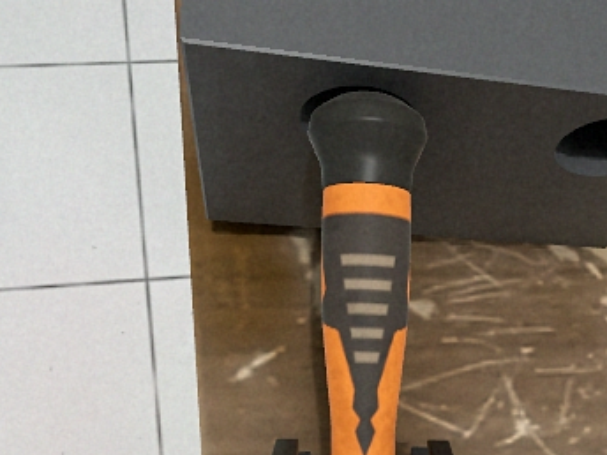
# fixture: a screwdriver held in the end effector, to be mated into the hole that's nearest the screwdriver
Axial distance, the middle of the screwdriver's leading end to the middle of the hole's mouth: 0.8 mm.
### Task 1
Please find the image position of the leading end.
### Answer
(368, 96)
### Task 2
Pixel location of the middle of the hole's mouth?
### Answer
(359, 122)
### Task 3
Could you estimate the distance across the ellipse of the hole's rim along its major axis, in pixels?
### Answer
120
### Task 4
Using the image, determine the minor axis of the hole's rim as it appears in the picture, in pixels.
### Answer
67
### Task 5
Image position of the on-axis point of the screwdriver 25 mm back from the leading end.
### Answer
(366, 244)
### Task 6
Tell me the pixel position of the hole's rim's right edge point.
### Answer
(418, 123)
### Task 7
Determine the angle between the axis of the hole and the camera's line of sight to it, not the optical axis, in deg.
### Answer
58
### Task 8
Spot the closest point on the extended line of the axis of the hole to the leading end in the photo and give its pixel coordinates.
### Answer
(359, 126)
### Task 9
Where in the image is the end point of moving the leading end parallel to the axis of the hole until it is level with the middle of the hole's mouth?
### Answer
(368, 92)
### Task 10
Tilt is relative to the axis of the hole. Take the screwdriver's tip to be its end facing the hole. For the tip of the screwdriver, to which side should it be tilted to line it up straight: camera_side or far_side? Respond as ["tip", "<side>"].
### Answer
["tip", "far_side"]
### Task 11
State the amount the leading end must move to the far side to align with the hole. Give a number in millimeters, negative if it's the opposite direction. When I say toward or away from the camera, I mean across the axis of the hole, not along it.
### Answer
9.1
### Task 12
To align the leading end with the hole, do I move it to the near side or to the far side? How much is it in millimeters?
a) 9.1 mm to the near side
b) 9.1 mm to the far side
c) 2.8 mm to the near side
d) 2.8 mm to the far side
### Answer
b
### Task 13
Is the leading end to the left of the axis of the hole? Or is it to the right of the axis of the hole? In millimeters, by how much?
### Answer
1.7 mm right
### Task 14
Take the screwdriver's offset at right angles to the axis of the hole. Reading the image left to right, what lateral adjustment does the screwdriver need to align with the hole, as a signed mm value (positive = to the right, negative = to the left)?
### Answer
-1.7 mm
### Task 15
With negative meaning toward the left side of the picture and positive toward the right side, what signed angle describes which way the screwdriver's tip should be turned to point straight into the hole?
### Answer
-2°
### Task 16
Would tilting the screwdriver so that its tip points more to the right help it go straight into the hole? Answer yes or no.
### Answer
no
